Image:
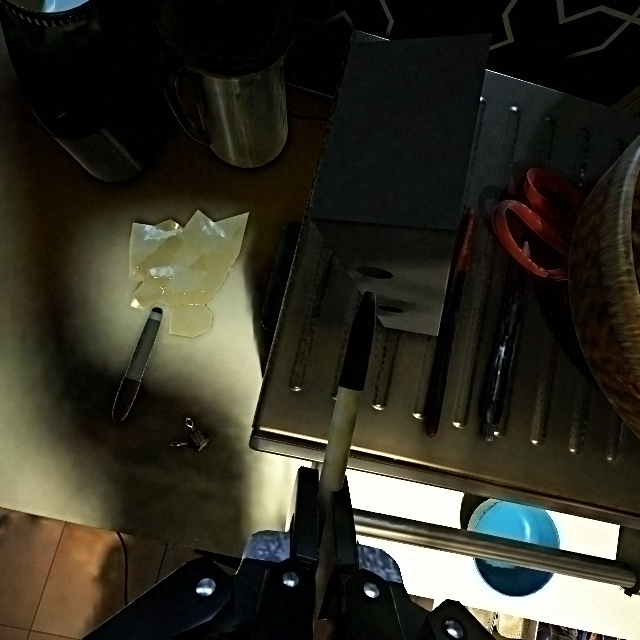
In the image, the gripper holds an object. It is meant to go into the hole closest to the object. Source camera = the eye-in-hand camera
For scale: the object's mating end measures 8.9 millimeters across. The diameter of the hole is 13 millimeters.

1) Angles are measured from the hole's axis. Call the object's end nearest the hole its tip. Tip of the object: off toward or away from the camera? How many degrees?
Toward, 2°
